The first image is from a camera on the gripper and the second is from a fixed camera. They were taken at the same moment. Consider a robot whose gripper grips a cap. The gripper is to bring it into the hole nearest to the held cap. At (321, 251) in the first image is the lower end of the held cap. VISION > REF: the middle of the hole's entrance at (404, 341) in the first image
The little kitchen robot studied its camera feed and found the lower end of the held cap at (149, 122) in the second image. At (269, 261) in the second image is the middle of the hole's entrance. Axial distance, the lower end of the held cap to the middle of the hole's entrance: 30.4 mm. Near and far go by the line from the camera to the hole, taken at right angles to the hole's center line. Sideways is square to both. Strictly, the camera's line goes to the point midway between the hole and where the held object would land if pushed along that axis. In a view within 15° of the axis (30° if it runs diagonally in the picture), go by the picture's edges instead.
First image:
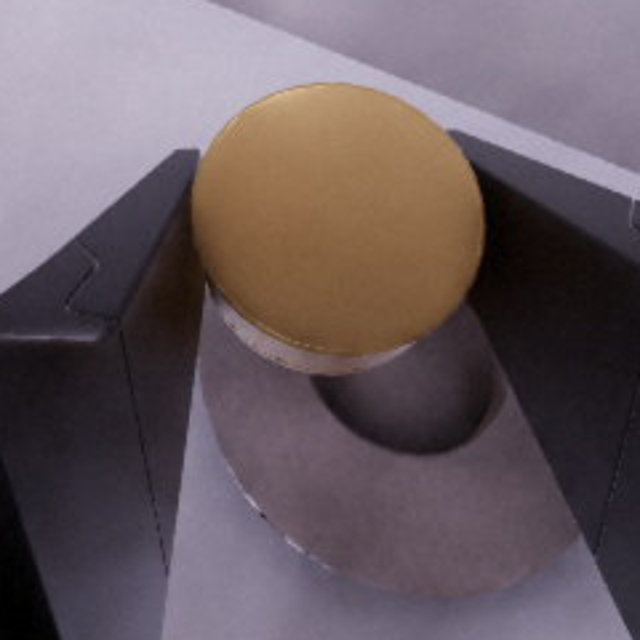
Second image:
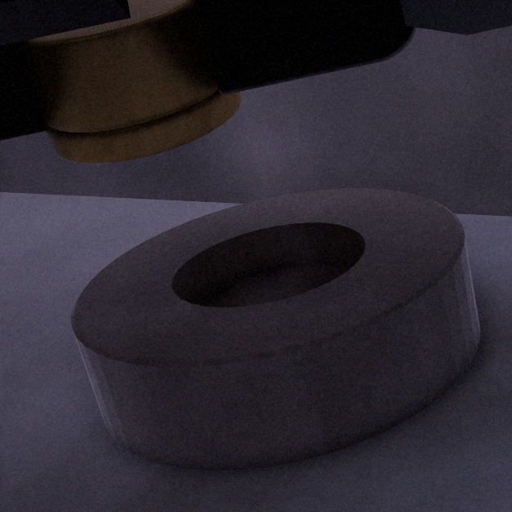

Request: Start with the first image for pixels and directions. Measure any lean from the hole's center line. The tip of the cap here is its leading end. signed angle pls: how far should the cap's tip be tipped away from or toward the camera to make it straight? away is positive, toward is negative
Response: -6°

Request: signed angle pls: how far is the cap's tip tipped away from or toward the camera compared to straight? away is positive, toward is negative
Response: +6°

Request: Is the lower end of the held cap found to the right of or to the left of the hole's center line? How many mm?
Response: 19 mm left

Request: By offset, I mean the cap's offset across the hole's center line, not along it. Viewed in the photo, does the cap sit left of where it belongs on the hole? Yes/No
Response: Yes
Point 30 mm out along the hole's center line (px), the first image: (441, 293)
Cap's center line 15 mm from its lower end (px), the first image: (329, 223)
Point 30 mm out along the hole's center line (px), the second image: (233, 120)
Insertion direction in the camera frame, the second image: [0.17, 0.90, 0.40]
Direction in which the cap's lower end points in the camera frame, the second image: [0.19, 0.85, 0.49]
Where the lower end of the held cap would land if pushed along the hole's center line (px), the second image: (189, 261)
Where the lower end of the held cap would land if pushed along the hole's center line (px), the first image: (308, 306)
